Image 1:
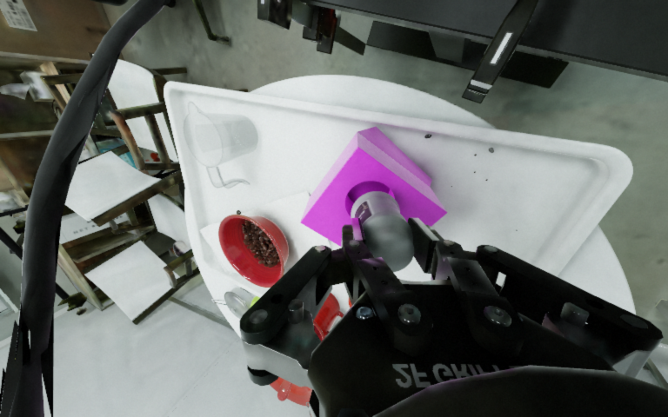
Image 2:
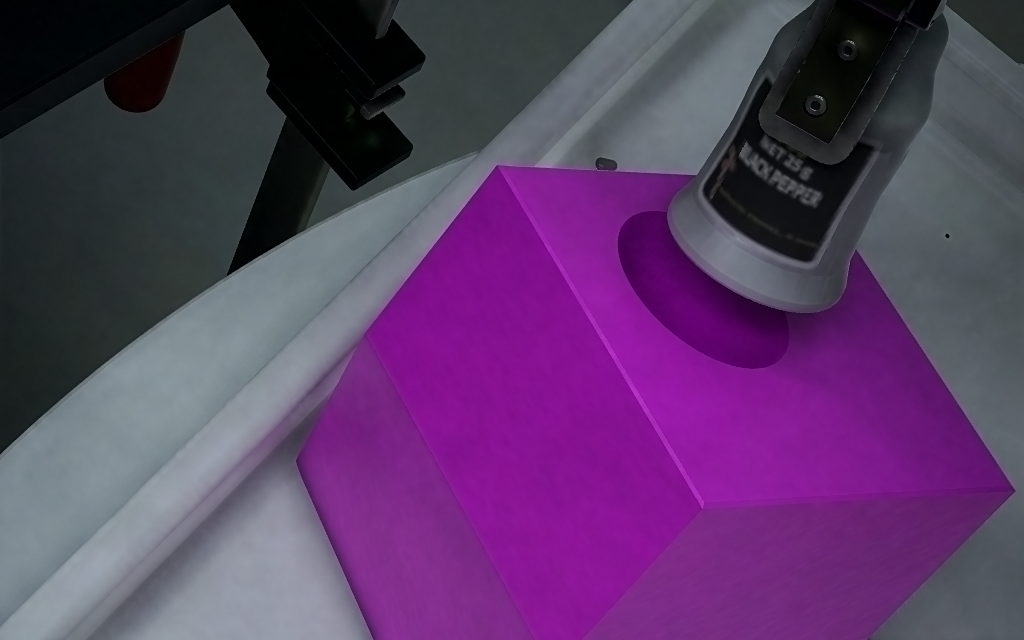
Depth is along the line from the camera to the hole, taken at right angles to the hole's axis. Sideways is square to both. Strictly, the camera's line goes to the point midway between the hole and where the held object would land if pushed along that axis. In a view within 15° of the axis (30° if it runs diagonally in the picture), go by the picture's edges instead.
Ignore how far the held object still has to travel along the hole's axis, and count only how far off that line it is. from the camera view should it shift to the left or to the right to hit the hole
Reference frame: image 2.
to the left
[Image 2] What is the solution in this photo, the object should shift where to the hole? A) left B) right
A
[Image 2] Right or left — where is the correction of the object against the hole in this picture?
Left
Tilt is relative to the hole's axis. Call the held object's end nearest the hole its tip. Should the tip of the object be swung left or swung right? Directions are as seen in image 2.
It should be swung left.
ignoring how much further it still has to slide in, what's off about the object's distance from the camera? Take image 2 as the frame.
it's too far
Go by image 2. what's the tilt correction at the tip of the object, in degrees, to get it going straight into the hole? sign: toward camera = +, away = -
-3°
